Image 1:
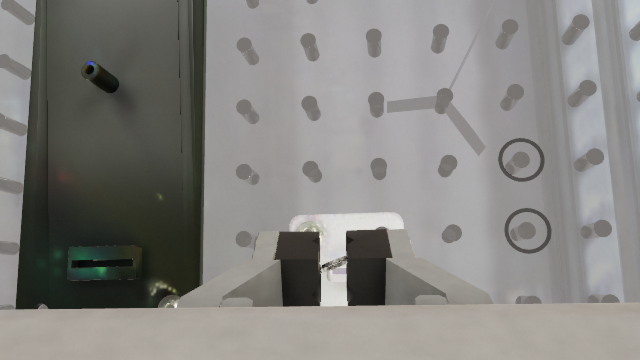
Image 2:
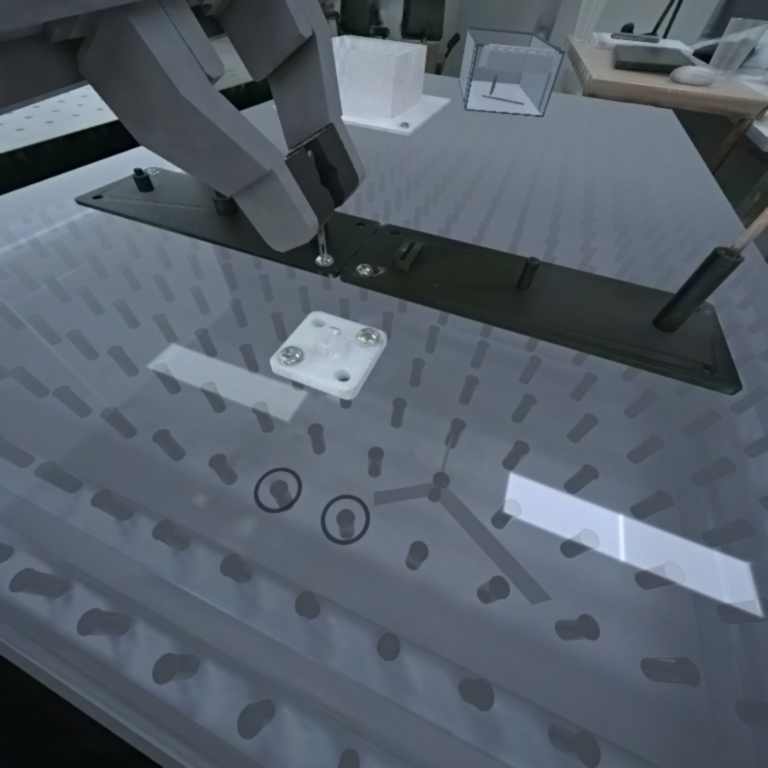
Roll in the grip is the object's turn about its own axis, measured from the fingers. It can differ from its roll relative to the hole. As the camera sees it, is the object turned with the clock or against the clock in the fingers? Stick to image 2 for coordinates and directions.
against
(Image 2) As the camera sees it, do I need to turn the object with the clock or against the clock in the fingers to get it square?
with
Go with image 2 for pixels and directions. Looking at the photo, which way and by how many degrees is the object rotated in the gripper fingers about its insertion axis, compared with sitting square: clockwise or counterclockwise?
counterclockwise, 20°
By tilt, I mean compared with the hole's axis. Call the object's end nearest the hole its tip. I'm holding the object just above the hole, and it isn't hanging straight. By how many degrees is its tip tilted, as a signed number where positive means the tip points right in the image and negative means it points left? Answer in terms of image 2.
2°
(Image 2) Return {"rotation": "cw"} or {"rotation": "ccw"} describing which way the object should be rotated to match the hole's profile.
{"rotation": "cw"}
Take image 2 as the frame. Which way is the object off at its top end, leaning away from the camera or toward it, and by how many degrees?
Toward the camera, 5°
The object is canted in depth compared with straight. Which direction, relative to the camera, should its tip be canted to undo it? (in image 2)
Toward the camera
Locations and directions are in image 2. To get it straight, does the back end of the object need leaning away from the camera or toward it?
Away from the camera
